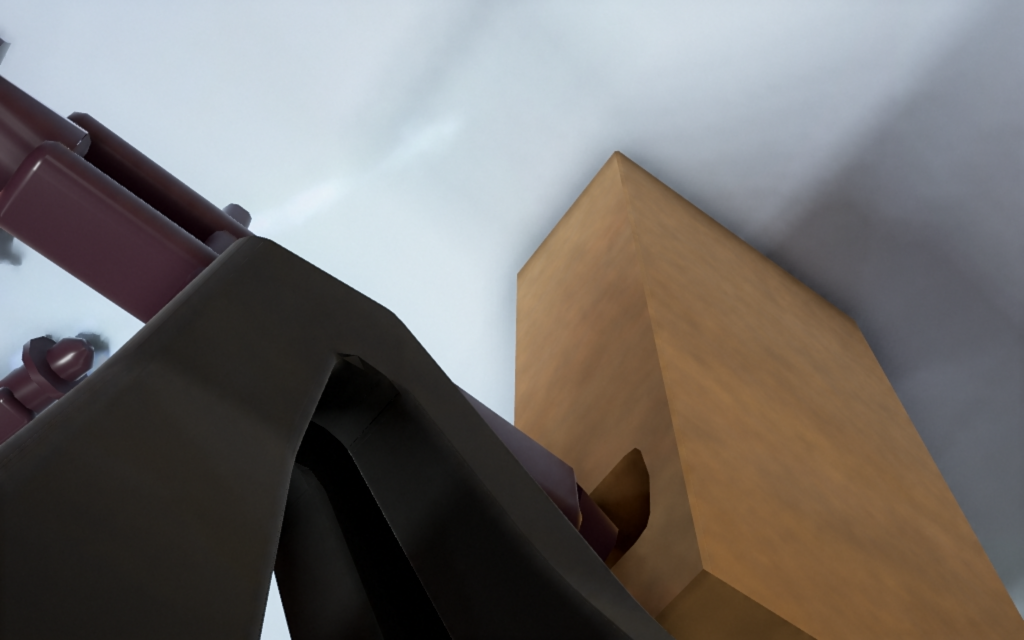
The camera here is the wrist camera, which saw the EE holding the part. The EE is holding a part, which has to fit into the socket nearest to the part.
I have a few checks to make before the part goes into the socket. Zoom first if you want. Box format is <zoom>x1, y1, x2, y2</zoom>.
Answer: <zoom>390, 360, 670, 640</zoom>
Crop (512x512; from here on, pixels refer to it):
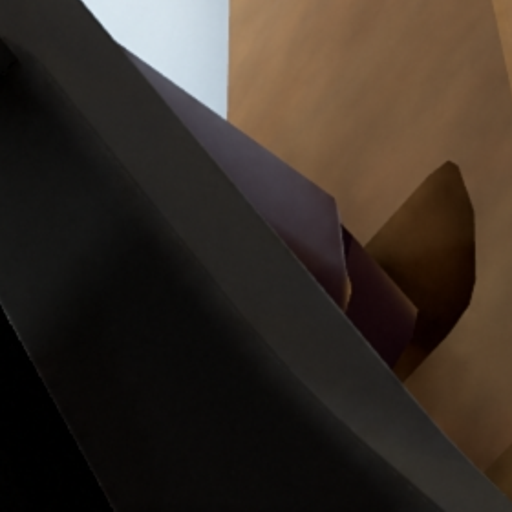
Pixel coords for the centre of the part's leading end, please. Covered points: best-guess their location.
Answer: (375, 348)
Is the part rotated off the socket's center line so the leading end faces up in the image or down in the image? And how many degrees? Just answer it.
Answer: down, 3.1 deg
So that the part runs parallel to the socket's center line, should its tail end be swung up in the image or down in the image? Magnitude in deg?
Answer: down, 3.1 deg
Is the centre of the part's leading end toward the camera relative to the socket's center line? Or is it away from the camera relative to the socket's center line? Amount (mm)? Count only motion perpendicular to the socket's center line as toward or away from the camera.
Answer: toward, 1.6 mm
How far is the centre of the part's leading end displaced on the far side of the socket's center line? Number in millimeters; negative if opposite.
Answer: -1.6
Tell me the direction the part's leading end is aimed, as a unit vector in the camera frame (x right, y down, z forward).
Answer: [0.76, 0.57, 0.32]
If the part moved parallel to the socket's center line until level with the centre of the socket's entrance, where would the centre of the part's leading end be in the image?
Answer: (381, 352)
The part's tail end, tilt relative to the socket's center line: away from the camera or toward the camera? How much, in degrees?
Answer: toward, 4.5 deg
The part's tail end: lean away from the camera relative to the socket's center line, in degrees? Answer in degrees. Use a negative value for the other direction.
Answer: -4.5
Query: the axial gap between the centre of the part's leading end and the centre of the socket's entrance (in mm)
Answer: 0.4 mm
